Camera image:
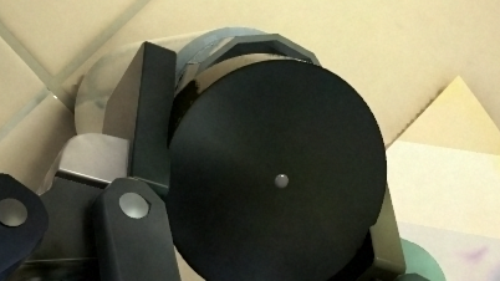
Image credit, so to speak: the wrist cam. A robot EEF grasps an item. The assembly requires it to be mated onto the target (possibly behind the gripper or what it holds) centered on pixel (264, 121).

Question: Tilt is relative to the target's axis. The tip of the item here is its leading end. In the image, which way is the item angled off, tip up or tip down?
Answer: Tip up
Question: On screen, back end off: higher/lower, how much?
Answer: Lower, 9°
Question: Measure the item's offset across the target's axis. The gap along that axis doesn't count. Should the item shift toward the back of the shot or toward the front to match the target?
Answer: Toward the back
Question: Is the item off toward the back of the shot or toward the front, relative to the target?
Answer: Toward the front
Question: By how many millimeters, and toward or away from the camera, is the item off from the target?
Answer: 6.1 mm toward the camera.
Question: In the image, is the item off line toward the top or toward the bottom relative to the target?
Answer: Toward the bottom
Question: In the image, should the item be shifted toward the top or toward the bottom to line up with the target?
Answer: Toward the top
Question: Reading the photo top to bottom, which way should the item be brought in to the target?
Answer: Toward the top
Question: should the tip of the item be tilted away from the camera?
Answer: no
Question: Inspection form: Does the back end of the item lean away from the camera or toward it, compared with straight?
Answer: The back end leans 5° toward the camera.
